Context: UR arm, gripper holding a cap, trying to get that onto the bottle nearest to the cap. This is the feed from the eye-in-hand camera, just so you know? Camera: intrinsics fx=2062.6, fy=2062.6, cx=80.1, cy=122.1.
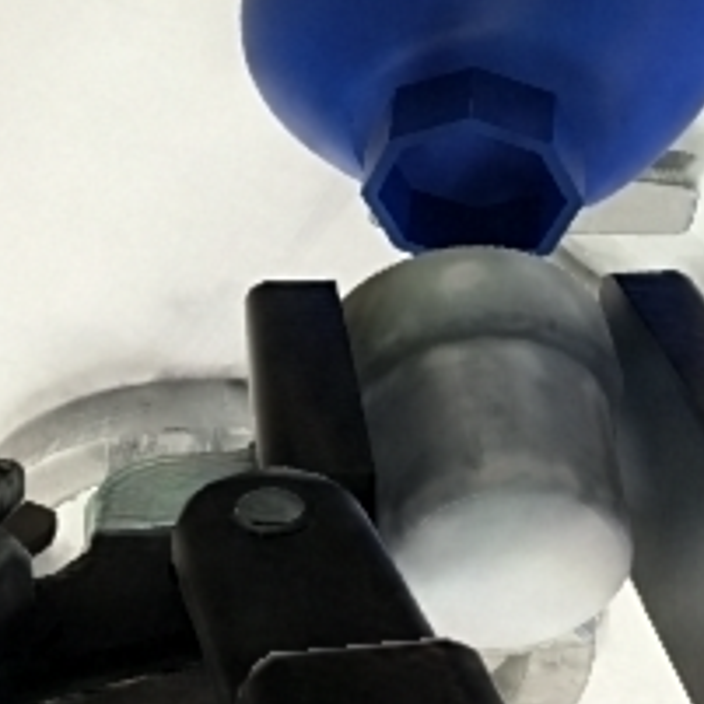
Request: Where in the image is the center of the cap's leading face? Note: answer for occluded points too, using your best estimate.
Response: [458, 354]
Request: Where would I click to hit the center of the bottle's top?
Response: [470, 199]
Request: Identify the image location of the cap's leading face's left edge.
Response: [310, 360]
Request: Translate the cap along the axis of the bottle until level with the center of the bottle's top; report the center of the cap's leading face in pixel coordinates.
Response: [471, 200]
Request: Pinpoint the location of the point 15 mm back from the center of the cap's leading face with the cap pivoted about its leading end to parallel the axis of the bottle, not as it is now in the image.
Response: [446, 501]
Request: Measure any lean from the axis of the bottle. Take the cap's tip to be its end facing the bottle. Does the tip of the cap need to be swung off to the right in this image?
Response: Yes.
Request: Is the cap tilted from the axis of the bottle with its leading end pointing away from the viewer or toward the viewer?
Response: Away
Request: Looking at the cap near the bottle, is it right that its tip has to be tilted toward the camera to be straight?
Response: Yes
